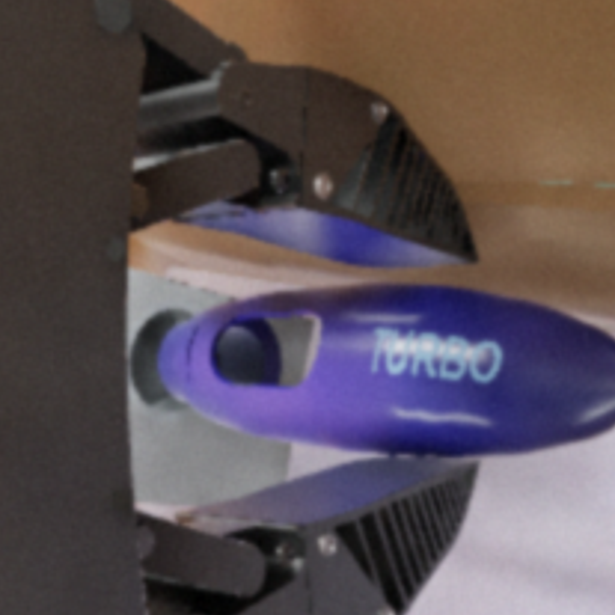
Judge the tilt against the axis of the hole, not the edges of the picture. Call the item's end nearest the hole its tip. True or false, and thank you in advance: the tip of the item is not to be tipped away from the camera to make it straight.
True

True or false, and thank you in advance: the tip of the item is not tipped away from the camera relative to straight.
False

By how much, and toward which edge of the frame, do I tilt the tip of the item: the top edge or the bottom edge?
5° toward the top edge

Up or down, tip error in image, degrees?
Down 5°

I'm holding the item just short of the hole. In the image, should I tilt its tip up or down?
Up

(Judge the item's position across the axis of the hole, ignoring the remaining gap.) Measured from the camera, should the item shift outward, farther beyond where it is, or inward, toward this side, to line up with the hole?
Inward

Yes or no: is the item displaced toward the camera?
No
